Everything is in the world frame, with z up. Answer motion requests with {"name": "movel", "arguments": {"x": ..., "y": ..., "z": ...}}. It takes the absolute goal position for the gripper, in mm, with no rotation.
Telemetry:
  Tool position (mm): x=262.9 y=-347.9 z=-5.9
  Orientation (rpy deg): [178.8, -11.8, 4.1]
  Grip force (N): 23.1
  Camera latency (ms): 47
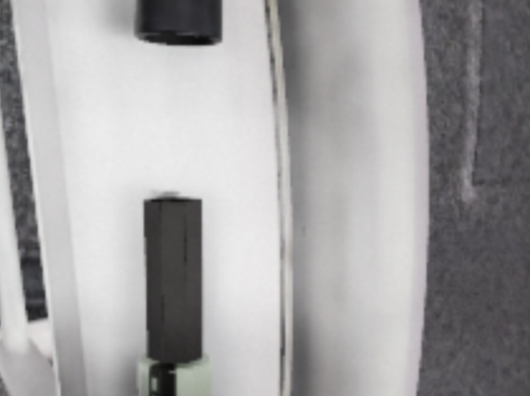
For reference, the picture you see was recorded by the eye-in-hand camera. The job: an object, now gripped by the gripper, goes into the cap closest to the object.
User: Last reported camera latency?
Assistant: 47 ms
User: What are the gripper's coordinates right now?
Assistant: x=262.9 y=-347.9 z=-5.9
